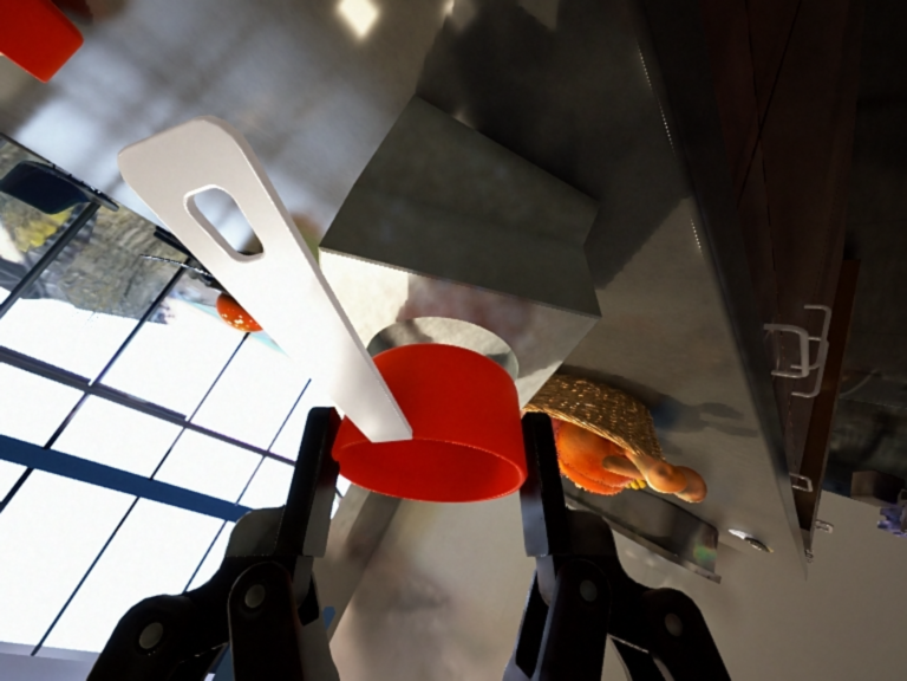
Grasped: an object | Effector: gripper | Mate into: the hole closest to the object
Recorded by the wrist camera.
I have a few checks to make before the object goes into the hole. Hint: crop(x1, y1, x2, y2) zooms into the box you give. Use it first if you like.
crop(210, 220, 560, 570)
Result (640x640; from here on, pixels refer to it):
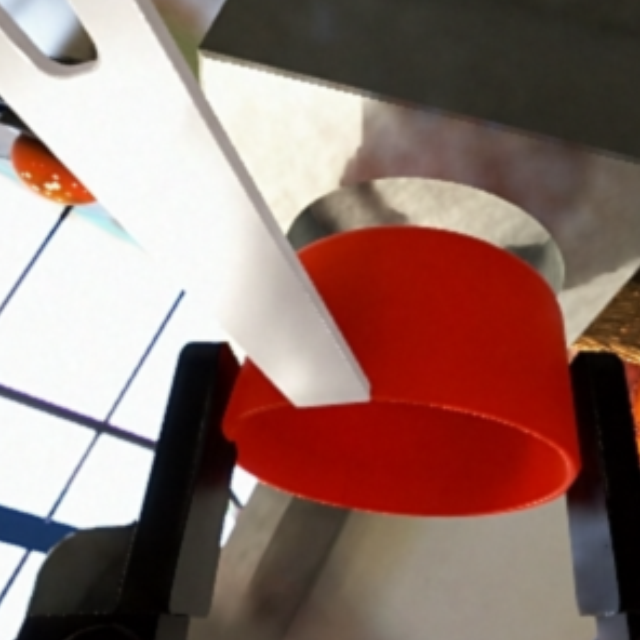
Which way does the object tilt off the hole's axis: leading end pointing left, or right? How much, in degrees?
Left, 0.8°
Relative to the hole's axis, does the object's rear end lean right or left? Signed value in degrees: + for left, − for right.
-0.8
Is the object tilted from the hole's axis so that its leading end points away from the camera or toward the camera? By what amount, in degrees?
Toward, 0.7°
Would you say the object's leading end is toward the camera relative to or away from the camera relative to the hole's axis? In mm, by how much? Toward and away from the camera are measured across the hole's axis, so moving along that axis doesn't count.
Toward, 6 mm
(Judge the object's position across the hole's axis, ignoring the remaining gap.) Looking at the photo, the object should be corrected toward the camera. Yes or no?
No
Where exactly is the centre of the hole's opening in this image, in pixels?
[423, 274]
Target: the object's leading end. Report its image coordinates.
[417, 304]
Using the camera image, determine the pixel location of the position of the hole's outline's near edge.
[435, 179]
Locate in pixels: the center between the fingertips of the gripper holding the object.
[406, 338]
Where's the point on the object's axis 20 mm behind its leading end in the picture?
[407, 396]
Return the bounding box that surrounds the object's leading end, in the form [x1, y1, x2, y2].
[282, 219, 553, 365]
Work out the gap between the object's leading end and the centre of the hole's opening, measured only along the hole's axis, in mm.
12 mm
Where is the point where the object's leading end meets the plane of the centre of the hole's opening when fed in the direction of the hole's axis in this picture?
[423, 259]
